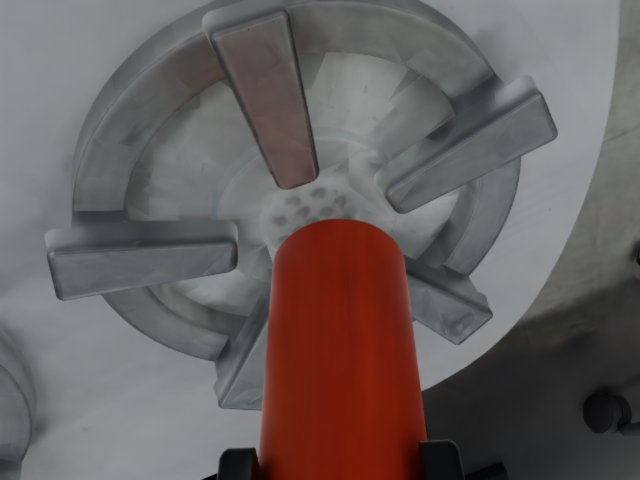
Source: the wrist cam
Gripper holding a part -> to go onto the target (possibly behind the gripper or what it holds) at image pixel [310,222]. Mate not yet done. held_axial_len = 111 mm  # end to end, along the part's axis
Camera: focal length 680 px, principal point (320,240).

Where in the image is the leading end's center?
(338,267)
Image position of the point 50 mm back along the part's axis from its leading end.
(342,422)
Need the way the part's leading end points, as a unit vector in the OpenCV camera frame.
[0.00, -0.64, 0.77]
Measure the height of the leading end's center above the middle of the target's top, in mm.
19.3 mm
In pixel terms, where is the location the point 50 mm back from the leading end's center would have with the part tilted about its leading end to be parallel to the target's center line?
(394,421)
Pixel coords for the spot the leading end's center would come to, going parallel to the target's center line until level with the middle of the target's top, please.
(322,222)
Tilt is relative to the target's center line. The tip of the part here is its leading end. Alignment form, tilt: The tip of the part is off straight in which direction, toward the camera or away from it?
The tip is off straight by 4.9° away from the camera.
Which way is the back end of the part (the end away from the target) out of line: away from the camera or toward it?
Toward it
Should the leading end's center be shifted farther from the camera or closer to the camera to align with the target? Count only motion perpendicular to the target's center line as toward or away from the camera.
closer
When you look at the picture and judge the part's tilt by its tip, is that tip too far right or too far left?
The tip is too far right.
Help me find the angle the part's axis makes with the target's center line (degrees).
13.1 deg
